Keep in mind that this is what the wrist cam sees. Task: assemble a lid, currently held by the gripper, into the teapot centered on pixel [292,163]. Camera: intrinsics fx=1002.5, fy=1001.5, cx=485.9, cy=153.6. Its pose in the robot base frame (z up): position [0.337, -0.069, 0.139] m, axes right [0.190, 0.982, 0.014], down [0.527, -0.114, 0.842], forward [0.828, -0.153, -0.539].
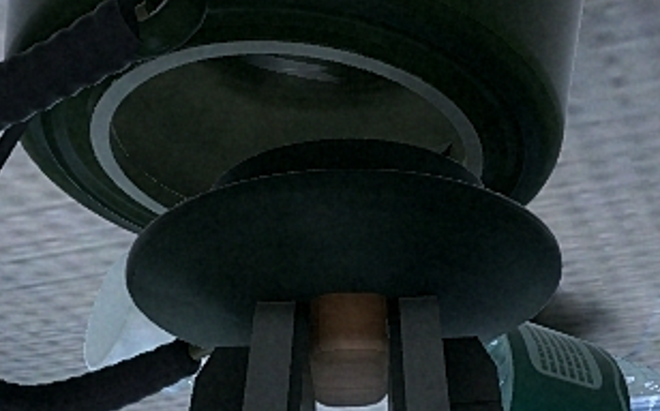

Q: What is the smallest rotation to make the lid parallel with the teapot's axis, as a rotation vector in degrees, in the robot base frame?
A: [3, -2, 0]
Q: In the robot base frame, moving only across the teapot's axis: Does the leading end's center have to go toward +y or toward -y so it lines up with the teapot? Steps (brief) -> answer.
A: Move to the right ≈ -9.3 mm, along [0.36, 0.93, 0.00]
Move away from the viewer ≈ 1.3 mm, along [0.93, -0.36, 0.00]
y: -9.3 × 0.93 + 1.3 × -0.36 = -9.1 mm
Answer: -y
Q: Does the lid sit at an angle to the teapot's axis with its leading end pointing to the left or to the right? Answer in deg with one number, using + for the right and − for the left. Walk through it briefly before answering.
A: Leading end at (349, 211)
20 mm back along its center line: (350, 337)
If it were straight, that would be at (341, 336)
The difference has a component of 9.1 px to the right
At about 7.22 px/mm, that's 9.1 / 7.22 = 1.3 mm
Its back end leans asin(1.3 / 20) = 4° that way, so its leading end points to the left
Answer: -4
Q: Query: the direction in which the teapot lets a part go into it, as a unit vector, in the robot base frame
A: [0.00, 0.00, -1.00]
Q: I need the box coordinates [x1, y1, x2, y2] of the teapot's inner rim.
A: [108, 54, 466, 243]
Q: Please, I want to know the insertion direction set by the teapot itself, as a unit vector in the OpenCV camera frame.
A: [-0.01, -0.84, 0.54]
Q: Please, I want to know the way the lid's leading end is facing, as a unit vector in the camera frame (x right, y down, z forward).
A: [-0.07, -0.85, 0.52]
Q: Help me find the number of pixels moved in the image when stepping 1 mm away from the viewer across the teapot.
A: 3.4
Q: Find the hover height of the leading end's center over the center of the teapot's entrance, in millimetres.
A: 8.5 mm
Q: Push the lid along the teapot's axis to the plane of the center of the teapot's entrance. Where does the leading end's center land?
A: (353, 163)
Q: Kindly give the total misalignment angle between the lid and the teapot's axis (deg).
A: 4°
